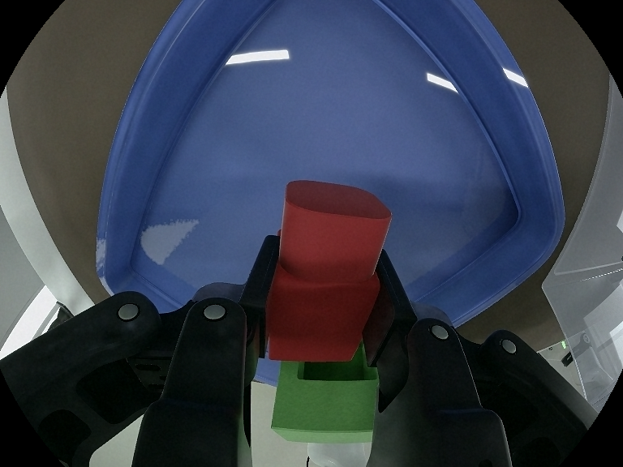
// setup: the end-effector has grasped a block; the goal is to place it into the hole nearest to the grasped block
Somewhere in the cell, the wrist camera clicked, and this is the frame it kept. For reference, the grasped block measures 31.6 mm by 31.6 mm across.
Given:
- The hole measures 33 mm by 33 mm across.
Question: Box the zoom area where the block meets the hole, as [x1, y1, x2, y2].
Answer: [170, 140, 480, 450]
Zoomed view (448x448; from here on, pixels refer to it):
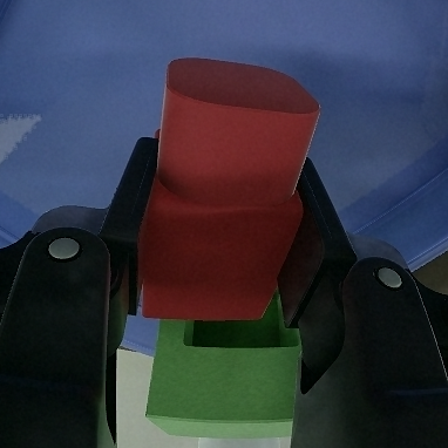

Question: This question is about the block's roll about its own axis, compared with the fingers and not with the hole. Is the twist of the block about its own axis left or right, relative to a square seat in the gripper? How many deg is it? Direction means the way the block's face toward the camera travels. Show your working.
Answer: Across its leading end, its midline runs from (143, 271) to (252, 275)
Square in the fingers, that would run from (144, 265) to (253, 280)
So it's rolled about 8° right
=> 8 degrees right

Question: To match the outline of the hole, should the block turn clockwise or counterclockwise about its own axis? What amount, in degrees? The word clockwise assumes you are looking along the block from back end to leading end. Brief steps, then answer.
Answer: Across its leading end, its midline runs from (143, 271) to (252, 275)
Matched to the hole, that would run from (144, 265) to (253, 280)
So it's rolled about 8° counterclockwise
=> 8 degrees clockwise

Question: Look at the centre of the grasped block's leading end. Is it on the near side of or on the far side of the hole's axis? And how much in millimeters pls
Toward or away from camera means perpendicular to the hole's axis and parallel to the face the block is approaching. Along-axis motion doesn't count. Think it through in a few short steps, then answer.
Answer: Leading end at (199, 274), hole at (242, 298)
Gap along the axis ≈ 10.4 mm
Pushed straight in, it lands at (200, 291)
Its miss has a component of 5.8 px to the far side
Scale that way ≈ 2.77 px/mm
Offset = 5.8 / 2.77 = 2.1 mm
=> 2.1 mm to the far side

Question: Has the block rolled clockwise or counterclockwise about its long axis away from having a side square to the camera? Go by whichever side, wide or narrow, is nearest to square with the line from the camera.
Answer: counterclockwise

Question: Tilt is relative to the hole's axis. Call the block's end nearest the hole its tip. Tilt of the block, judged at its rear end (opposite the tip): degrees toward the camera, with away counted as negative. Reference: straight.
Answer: -8°

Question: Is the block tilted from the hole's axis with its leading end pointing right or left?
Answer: left

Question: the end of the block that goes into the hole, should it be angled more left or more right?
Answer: right

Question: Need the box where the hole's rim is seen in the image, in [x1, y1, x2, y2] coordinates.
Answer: [182, 254, 300, 346]

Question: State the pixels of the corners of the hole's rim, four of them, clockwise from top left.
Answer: (192, 254), (290, 255), (300, 346), (182, 345)

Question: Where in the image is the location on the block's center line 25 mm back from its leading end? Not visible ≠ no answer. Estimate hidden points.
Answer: (214, 209)

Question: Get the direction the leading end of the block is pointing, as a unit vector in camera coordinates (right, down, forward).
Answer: [-0.15, 0.88, 0.45]

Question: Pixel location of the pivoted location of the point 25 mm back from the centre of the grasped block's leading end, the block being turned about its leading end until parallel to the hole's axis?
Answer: (195, 217)
